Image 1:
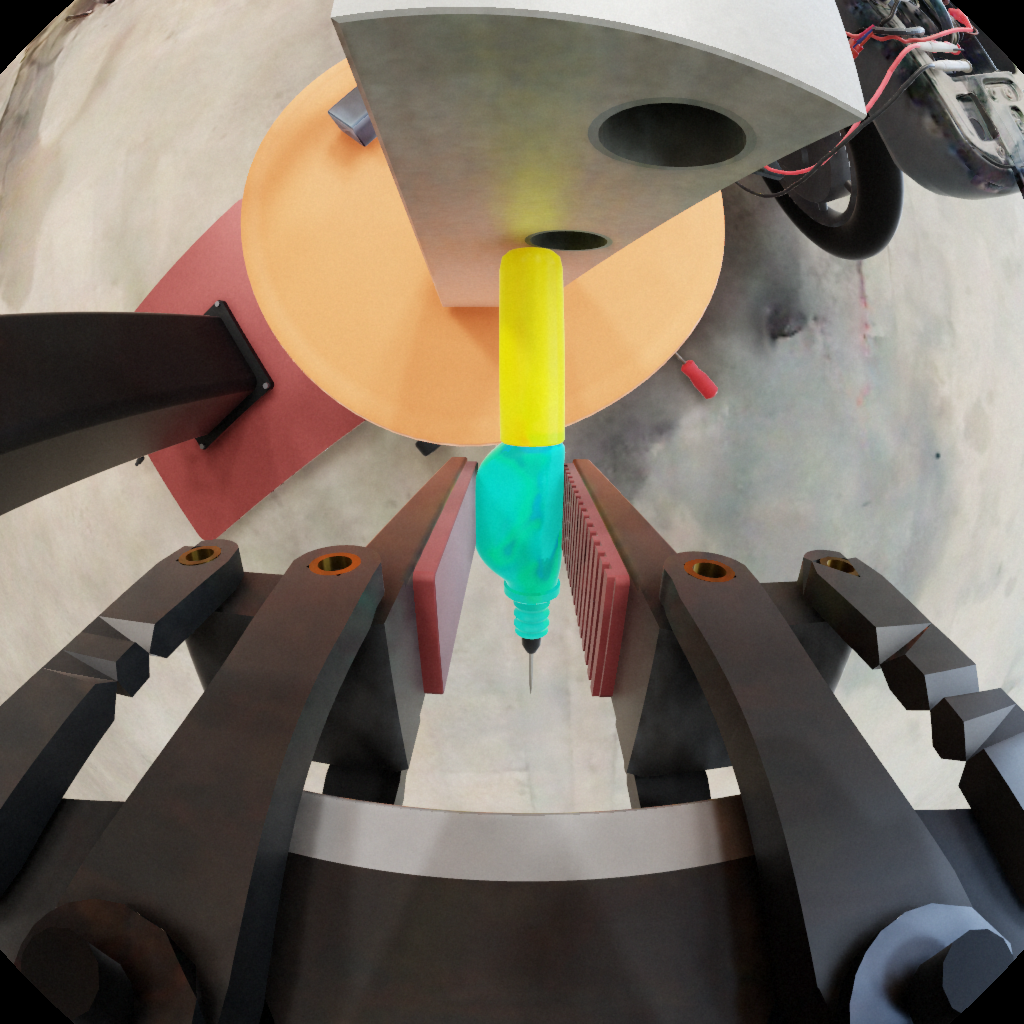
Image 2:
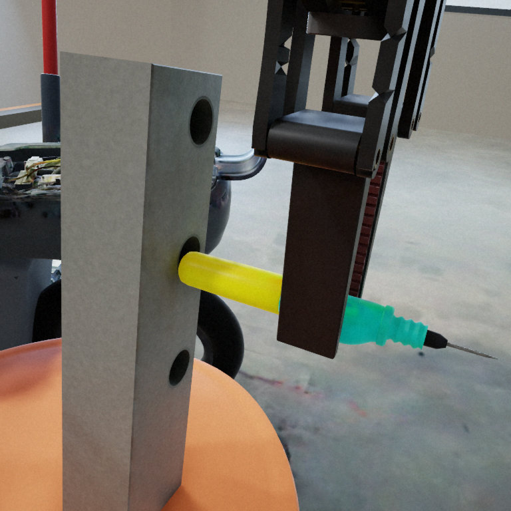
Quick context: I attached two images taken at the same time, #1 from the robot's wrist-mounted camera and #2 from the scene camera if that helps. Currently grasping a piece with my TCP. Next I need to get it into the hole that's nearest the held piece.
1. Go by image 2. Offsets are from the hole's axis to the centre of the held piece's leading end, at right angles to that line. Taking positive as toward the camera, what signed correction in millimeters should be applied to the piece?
-7.8 mm

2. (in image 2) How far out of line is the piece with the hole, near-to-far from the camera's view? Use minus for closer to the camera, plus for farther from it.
-7.8 mm

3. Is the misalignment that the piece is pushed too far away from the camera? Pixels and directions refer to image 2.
No

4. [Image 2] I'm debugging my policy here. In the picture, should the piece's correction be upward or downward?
Upward

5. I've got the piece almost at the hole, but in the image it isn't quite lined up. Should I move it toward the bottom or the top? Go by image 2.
top
